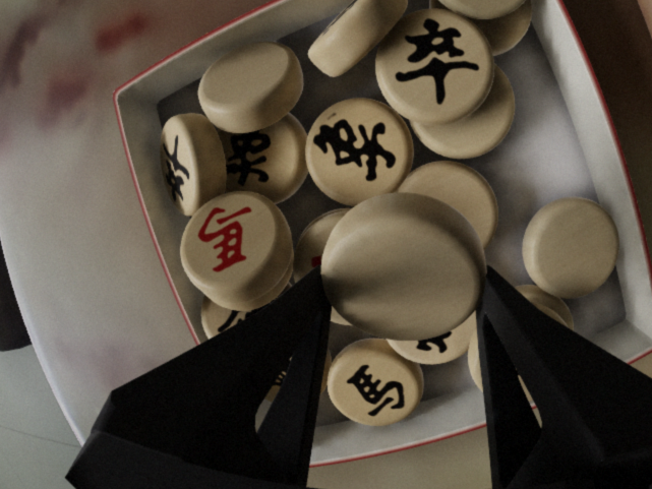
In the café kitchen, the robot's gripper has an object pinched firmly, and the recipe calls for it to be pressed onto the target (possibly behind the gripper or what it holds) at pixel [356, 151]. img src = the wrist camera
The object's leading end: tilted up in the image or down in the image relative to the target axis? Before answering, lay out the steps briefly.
Leading end at [405, 255]
10 mm back along its center line: [403, 276]
If it were straight, that would be at [404, 264]
The difference has a component of 13.7 px down in the image
At about 3.46 px/mm, that's 13.7 / 3.46 = 4.0 mm
Its back end leans asin(4.0 / 10) = 24° that way, so its leading end points up in the image
Answer: up

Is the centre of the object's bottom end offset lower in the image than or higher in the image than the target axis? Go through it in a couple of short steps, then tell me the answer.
Leading end at [405, 255], target at [356, 151]
Gap along the axis ≈ 44.6 mm
Pushed straight on, it lands at [407, 230]
Its miss has a component of 78.6 px down in the image
Scale that way ≈ 2.45 px/mm
Offset = 78.6 / 2.45 = 32.1 mm
Answer: lower

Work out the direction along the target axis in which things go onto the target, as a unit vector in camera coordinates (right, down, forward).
[0.06, -0.04, 1.00]

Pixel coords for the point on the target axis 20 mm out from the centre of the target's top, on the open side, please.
[348, 150]
